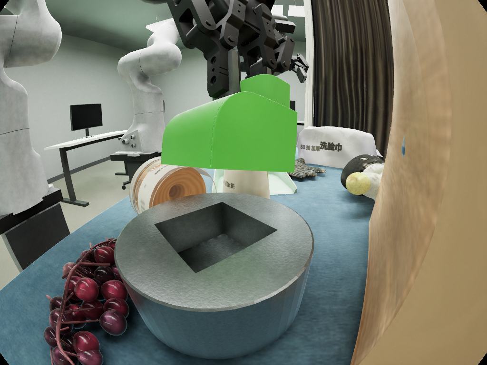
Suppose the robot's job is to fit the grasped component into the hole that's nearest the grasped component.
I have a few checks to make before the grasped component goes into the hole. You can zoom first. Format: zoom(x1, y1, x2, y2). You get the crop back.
zoom(120, 20, 420, 320)
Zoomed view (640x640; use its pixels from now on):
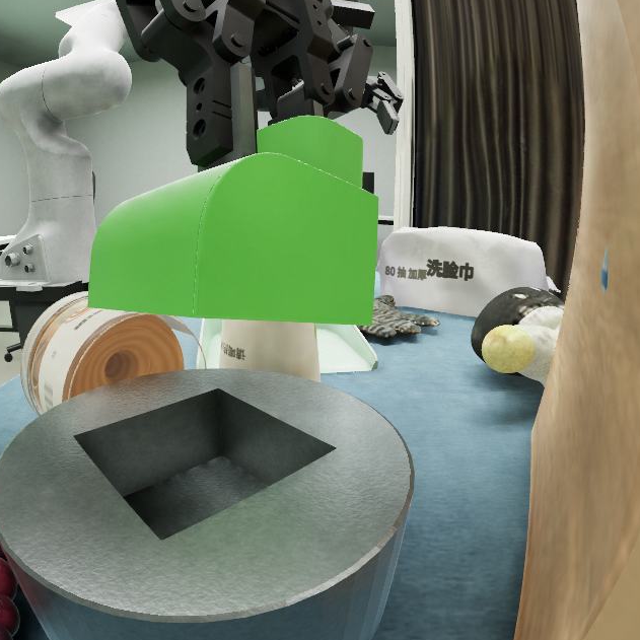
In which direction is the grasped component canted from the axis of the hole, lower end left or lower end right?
Left
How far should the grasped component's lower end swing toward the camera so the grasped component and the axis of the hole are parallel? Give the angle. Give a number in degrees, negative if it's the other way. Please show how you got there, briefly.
If it were straight, the grasped component would be seen about 75° from end-on
It's seen about 89° from end-on
Its back end leans 89 - 75 = 14° away from the camera, so its lower end points toward the camera
So: -14
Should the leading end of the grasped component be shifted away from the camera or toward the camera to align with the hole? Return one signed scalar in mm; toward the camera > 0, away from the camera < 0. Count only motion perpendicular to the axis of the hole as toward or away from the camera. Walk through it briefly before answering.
Lower end at (224, 315), hole at (196, 444)
Gap along the axis ≈ 41.0 mm
Pushed straight in, it lands at (229, 438)
Its miss has a component of 3.9 px away from the camera
Scale that way ≈ 1.6 px/mm
Offset = 3.9 / 1.6 = 2.4 mm
So: 2.4
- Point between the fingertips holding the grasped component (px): (265, 172)
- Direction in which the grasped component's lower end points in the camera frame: [-0.07, 0.99, 0.09]
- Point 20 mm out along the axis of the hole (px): (191, 387)
